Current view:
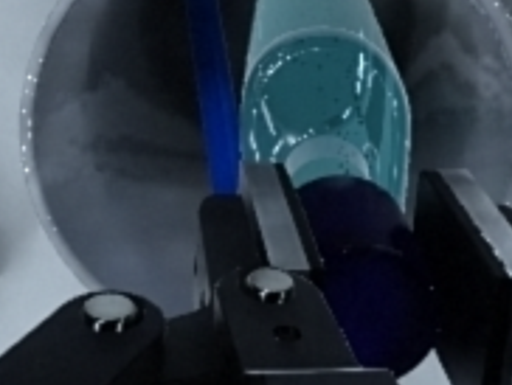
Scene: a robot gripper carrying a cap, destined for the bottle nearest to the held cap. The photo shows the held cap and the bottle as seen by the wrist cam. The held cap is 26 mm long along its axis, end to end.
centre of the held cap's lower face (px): [337, 236]
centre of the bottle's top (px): [326, 176]
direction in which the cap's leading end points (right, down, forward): [0.06, -0.34, 0.94]
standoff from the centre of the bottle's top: 19.3 mm
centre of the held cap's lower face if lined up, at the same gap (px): [330, 221]
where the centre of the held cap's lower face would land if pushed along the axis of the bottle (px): [332, 190]
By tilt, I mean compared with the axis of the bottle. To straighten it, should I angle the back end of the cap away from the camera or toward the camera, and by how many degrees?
Toward the camera, 2 degrees
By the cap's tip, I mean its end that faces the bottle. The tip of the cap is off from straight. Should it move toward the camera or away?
away
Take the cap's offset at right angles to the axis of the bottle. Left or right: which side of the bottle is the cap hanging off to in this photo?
right
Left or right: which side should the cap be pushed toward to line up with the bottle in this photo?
left
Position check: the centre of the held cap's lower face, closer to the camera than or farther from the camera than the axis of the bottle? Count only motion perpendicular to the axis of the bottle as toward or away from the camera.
farther
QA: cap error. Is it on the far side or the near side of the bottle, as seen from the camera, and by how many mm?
Far side, 2.7 mm
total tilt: 5 deg
